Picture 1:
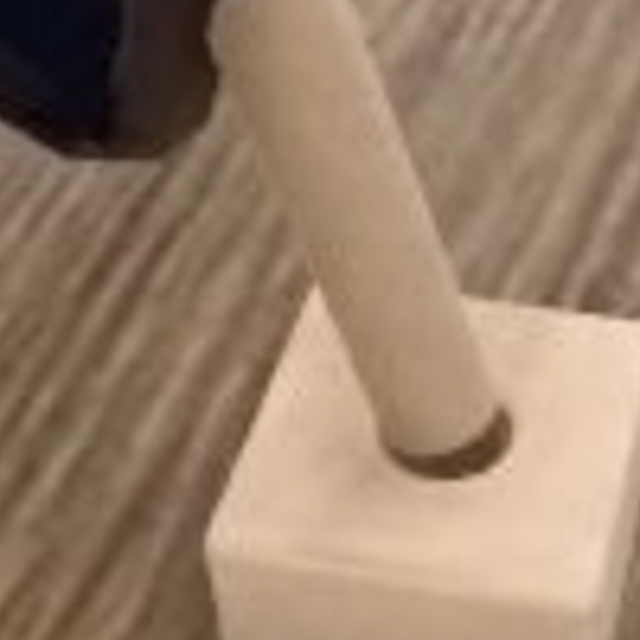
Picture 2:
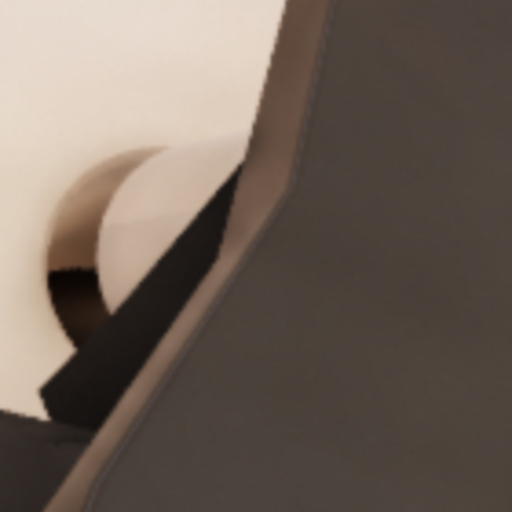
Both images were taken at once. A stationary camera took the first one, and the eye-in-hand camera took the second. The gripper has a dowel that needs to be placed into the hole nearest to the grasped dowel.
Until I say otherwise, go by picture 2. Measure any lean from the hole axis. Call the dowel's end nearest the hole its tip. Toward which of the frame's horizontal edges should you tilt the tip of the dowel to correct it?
Toward the bottom edge
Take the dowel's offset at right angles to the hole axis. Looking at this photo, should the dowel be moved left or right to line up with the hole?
It should be moved left.
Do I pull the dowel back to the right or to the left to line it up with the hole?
left
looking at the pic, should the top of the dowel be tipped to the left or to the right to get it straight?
left
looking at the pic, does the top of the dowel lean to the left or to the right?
right
